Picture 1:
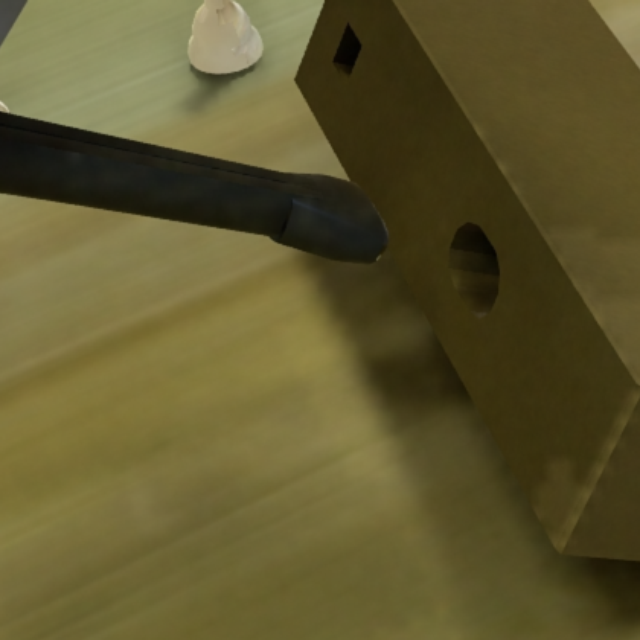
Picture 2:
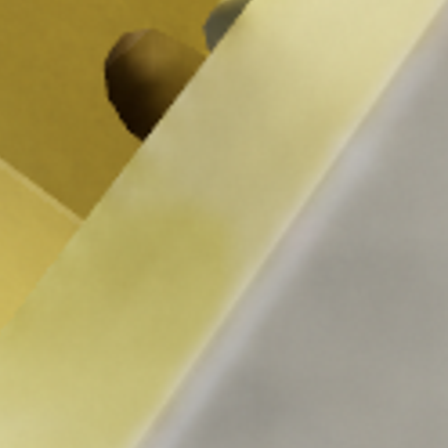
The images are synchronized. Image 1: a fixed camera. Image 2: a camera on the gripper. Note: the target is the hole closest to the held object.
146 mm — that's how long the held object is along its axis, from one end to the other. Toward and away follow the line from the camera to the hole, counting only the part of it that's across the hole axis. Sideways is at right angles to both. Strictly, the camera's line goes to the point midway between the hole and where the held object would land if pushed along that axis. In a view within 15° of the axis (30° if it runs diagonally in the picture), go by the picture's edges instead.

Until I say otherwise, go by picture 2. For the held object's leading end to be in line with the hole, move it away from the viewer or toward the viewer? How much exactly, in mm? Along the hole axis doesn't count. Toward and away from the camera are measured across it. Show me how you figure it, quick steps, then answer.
Picture 2: leading end at (279, 80), hole at (191, 111)
Picture 1: leading end at (373, 225), hole at (474, 268)
Let g be the gap along the axis, d the offset away from picture 2's camera, and s the offset downward in picture 2
s ≈ 2.0 mm
In picture 2 it looks 5.8 mm out along the axis: 0.54 g + 0.84 d - 0.01 s = 5.8
In picture 1 it looks 12.8 mm out along the axis: 0.88 g + 0.36 d + 0.32 s = 12.8
Solving: g = 14.9 mm, d = -2.7 mm
Answer: 2.7 mm away

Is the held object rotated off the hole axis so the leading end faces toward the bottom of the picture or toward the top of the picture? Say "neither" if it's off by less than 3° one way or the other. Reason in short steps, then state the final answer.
Leading end at (279, 80)
10 mm back along its center line: (352, 26)
If it were straight, that would be at (354, 24)
The difference has a component of 0.9 px toward the bottom of the picture
At about 16.04 px/mm, that's 0.9 / 16.04 = 0.1 mm
Its tail end leans asin(0.1 / 10) = 1° that way, so its leading end points toward the top of the picture
Answer: neither
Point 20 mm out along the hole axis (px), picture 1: (329, 245)
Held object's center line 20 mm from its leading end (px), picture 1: (221, 197)
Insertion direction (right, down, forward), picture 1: [0.84, 0.09, 0.53]
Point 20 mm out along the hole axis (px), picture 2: (324, 8)
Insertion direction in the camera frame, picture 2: [-0.53, 0.40, 0.75]
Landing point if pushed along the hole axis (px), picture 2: (182, 151)
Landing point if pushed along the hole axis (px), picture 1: (480, 242)
